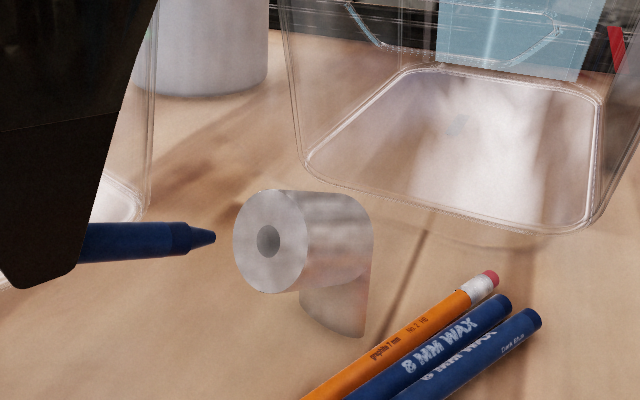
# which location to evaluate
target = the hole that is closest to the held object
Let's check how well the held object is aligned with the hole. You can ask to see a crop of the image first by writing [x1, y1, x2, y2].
[60, 120, 300, 360]
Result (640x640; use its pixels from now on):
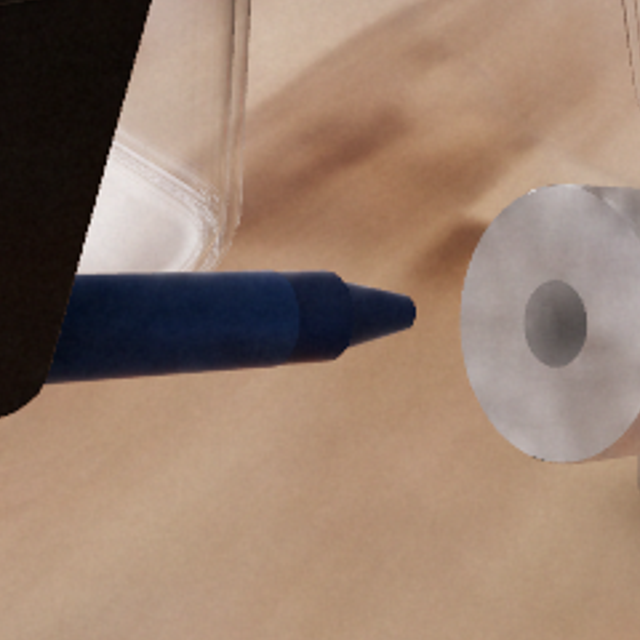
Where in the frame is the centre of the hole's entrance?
(555, 323)
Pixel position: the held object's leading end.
(407, 312)
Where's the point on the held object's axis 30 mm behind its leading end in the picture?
(104, 326)
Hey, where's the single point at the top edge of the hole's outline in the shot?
(553, 280)
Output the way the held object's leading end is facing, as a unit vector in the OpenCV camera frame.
[0.63, 0.01, 0.78]
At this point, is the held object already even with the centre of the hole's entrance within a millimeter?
no
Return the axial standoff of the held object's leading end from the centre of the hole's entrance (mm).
19.8 mm
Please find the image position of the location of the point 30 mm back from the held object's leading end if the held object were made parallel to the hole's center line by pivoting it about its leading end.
(107, 321)
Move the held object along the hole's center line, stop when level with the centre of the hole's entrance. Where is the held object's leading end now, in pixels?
(555, 307)
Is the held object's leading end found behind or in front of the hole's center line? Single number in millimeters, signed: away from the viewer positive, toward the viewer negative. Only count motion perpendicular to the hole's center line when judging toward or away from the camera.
-0.2
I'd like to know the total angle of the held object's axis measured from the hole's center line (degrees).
1.2 degrees
